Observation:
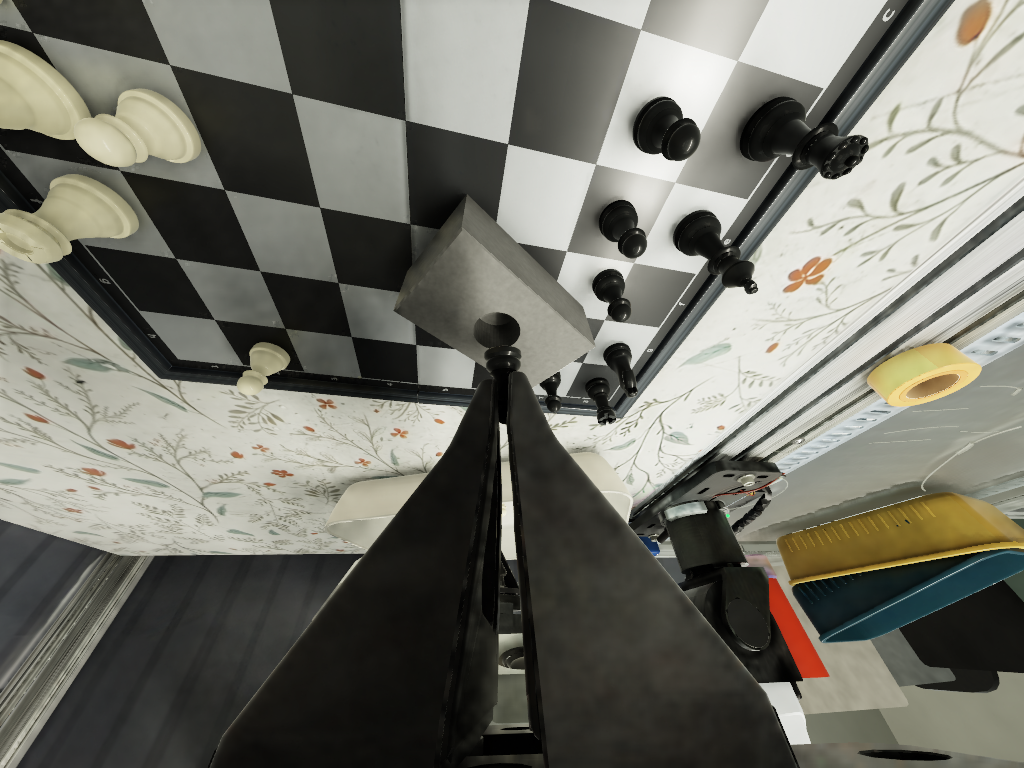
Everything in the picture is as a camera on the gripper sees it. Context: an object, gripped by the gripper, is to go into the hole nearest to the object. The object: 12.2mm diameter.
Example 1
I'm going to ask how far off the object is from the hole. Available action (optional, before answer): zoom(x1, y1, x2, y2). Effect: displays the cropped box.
zoom(420, 280, 580, 440)
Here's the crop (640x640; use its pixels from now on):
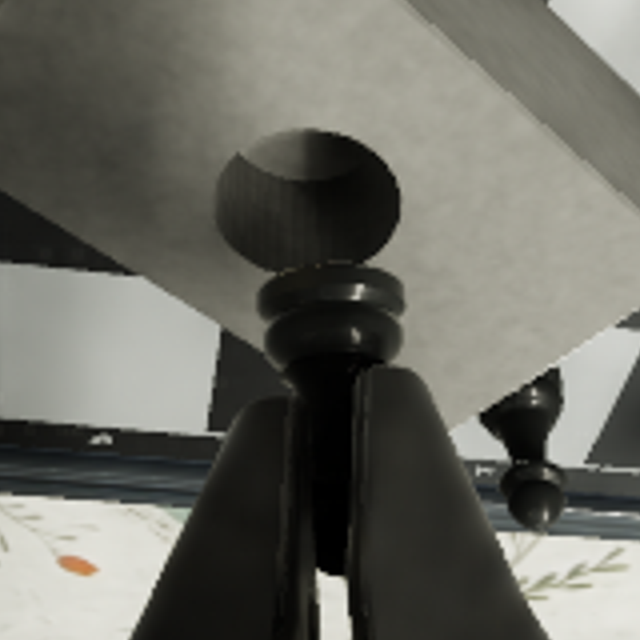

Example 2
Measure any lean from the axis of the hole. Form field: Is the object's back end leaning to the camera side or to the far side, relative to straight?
The back end leans 26° to the far side.

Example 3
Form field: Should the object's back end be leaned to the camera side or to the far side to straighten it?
The back end should be leaned 26° to the camera side.

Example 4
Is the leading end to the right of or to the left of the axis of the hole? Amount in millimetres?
1.9 mm right

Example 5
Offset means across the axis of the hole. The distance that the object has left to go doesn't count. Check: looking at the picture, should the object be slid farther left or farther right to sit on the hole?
Farther left

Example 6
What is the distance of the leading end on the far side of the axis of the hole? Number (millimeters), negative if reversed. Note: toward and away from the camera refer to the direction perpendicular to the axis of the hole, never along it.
+0.5

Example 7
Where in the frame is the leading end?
(330, 288)

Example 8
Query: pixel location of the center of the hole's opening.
(307, 207)

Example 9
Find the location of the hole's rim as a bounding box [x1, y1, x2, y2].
[213, 129, 401, 277]

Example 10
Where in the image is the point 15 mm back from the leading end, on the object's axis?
(340, 465)

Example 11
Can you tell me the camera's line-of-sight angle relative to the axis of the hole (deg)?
39

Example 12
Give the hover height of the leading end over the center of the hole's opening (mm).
9.9

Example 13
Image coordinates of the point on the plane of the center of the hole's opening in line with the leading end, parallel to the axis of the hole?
(328, 211)
